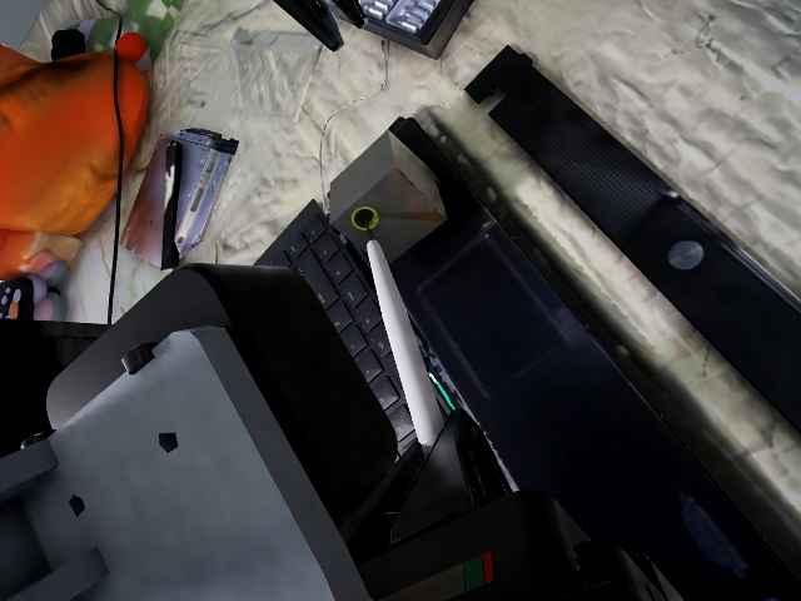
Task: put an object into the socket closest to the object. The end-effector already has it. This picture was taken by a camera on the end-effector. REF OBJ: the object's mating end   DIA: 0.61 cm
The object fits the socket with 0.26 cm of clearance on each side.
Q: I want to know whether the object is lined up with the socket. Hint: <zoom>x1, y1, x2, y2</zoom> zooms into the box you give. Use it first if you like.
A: <zoom>310, 150, 440, 280</zoom>
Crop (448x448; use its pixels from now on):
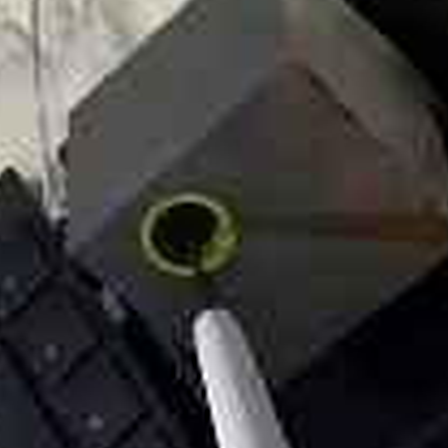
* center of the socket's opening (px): (187, 235)
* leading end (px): (185, 231)
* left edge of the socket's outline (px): (149, 238)
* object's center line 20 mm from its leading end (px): (215, 326)
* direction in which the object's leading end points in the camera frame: [-0.25, -0.76, 0.59]
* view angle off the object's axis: 42.2°
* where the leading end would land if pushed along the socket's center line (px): (185, 225)
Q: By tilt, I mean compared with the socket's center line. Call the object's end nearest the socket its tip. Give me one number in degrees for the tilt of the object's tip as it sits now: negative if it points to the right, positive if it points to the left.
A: +8.3°
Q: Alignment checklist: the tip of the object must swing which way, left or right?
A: right
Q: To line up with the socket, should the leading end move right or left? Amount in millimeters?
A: 0 mm
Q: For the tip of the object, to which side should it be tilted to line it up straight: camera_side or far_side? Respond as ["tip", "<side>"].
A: ["tip", "far_side"]
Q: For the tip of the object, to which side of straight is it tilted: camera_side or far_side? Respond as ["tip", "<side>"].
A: ["tip", "camera_side"]
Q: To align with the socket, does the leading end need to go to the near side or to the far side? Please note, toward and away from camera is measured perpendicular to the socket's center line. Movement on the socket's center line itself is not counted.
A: far side
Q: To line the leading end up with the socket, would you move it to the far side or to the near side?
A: far side
